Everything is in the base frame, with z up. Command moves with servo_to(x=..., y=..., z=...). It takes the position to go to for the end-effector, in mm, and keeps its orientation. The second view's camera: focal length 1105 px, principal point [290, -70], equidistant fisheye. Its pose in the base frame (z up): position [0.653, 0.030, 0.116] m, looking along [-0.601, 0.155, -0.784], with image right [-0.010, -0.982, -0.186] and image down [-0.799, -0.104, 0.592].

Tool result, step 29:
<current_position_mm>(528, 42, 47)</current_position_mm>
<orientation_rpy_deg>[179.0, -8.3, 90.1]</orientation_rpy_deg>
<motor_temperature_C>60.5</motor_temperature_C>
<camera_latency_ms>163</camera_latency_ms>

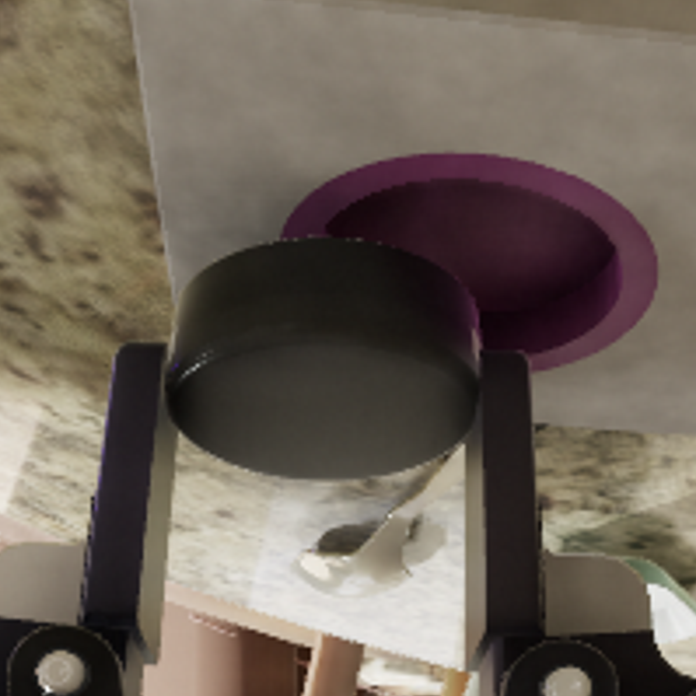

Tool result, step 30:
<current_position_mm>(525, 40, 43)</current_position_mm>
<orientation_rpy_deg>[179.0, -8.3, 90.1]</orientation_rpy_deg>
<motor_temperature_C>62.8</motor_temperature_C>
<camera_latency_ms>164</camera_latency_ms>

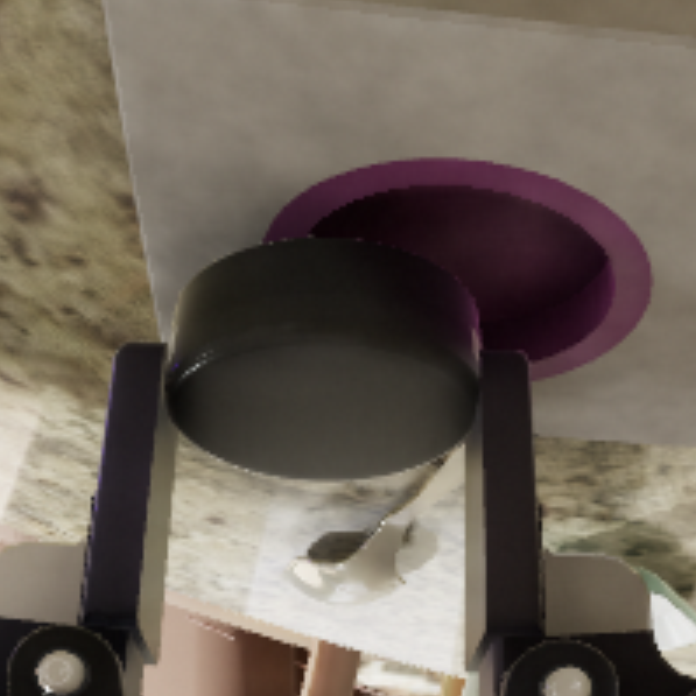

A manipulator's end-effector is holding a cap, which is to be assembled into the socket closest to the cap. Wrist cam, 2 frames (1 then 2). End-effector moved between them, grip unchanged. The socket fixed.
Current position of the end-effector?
(525, 40, 43)
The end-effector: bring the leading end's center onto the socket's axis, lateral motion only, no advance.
servo_to(x=531, y=24, z=43)
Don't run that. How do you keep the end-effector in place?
servo_to(x=525, y=40, z=43)
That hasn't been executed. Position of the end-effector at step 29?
(528, 42, 47)
